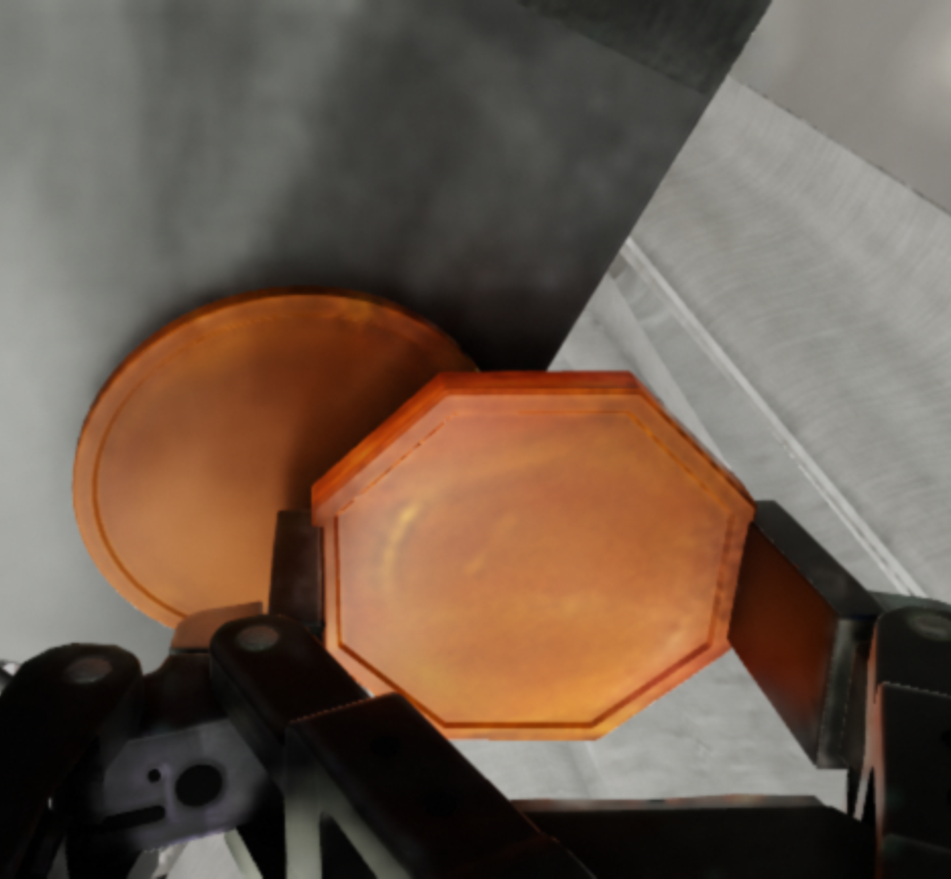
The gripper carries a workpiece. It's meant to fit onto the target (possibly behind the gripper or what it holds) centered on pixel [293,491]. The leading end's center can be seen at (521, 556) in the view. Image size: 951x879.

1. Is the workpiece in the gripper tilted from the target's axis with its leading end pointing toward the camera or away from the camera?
Away
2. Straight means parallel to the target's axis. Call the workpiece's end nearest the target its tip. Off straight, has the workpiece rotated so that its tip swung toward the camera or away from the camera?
Away from the camera
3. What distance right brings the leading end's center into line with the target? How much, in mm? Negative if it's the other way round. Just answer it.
-30.1
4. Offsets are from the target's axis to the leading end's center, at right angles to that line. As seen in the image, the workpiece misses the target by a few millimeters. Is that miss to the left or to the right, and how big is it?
To the right, 30.1 mm
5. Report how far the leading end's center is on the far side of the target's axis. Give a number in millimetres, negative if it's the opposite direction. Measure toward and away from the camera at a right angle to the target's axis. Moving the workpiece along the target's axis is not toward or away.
17.9
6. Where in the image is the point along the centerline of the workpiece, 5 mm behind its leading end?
(526, 575)
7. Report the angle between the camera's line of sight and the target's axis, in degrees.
36°
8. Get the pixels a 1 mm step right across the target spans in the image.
6.5
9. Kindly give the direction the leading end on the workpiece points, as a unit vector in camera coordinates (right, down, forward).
[0.01, -0.47, 0.88]
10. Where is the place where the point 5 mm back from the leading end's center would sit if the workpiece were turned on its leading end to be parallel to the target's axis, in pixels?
(530, 577)
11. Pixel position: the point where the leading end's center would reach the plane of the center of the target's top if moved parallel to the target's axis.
(503, 518)
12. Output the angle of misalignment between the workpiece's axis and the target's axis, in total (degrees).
9°
